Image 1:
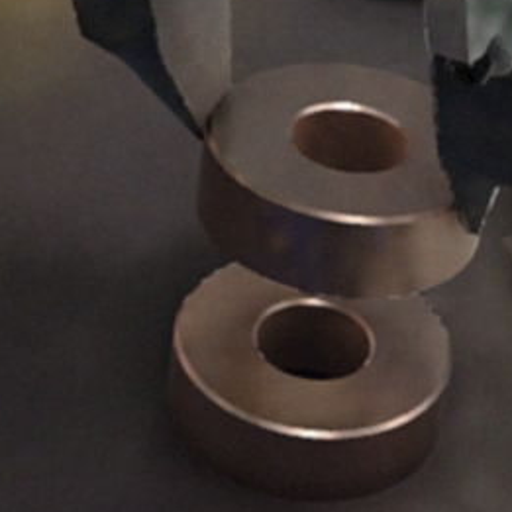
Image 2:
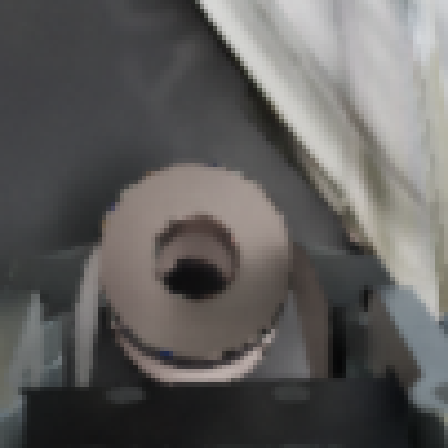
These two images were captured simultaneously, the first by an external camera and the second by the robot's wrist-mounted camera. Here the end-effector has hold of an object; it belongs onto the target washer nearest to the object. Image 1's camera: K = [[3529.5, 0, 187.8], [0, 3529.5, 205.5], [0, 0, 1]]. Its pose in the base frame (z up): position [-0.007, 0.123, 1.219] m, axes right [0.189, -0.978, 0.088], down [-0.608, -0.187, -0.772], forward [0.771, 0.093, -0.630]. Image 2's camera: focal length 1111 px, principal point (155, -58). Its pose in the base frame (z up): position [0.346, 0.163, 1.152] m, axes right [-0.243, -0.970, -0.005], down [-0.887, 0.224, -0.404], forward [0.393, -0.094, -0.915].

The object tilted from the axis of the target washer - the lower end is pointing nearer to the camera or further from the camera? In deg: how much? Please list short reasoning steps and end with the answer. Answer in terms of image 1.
If it were straight, the object would be seen about 51° from end-on
It's seen about 56° from end-on
Its top leans 56 - 51 = 5° further from the camera, so its lower end points nearer to the camera
=> Nearer, 5°
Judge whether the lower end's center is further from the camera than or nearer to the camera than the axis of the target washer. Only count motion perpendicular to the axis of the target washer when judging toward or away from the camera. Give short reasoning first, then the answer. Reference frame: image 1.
Lower end at (336, 218), target washer at (313, 338)
Gap along the axis ≈ 19.8 mm
Pushed straight on, it lands at (321, 325)
Its miss has a component of 14.1 px further from the camera
Scale that way ≈ 4.59 px/mm
Offset = 14.1 / 4.59 = 3.1 mm
=> Further
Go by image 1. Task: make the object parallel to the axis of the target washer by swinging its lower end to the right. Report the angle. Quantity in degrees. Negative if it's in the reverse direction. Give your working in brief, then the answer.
Lower end at (336, 218)
10 mm back along its center line: (346, 159)
If it were straight, that would be at (345, 162)
The difference has a component of 0.9 px to the right
At about 7.28 px/mm, that's 0.9 / 7.28 = 0.1 mm
Its top leans asin(0.1 / 10) = 1° that way, so its lower end points to the left
=> +1
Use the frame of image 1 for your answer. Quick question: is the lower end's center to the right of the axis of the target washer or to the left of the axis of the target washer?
Right
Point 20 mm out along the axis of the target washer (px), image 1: (329, 230)
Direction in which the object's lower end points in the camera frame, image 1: [-0.11, 0.82, 0.56]
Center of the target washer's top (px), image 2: (193, 296)
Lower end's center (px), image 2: (194, 271)
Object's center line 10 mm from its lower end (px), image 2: (194, 260)
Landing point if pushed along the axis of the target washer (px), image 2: (192, 282)
